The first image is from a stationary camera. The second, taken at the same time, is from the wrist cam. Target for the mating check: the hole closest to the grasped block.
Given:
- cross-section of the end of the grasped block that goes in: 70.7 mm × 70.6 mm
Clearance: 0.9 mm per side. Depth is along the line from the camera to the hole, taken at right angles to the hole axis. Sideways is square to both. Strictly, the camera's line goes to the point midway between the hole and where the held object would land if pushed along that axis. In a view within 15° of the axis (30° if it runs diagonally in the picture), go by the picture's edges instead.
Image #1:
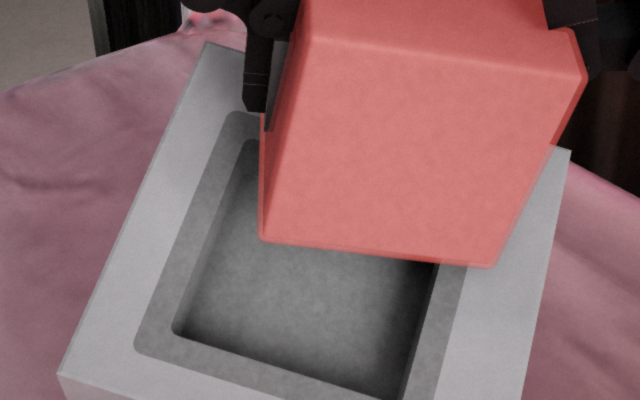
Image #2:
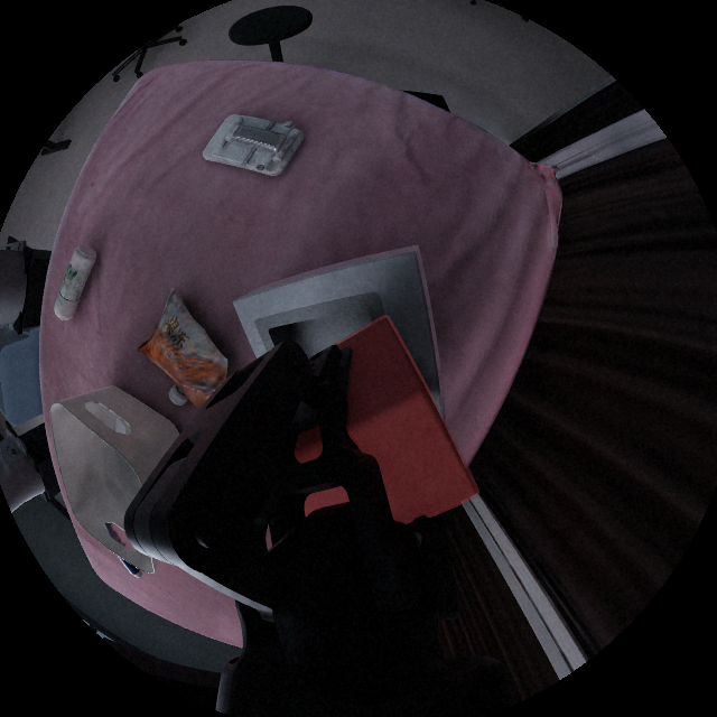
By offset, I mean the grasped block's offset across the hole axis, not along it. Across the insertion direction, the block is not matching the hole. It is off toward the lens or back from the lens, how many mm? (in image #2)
Toward the lens, 11 mm.

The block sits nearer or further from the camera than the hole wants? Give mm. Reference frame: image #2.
Nearer, 11 mm.

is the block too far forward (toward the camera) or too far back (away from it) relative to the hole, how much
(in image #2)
too far forward, 11 mm

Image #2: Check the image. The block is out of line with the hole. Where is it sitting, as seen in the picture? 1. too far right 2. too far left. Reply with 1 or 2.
1

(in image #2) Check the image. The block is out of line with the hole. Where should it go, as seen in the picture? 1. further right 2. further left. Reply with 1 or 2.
2

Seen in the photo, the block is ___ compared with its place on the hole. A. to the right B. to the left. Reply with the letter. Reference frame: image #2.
A

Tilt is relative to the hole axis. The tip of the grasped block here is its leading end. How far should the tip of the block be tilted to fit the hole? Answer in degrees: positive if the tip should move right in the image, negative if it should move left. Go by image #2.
+15°

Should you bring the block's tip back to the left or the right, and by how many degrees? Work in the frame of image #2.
The right, 15°

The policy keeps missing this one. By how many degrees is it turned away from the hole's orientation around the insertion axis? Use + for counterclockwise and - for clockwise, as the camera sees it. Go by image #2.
15°

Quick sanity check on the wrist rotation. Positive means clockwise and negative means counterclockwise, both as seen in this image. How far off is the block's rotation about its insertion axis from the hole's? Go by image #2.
-15°

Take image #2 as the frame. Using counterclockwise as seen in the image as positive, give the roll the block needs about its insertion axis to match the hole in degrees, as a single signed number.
-15

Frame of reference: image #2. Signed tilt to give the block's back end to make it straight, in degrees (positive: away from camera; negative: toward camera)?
+11°
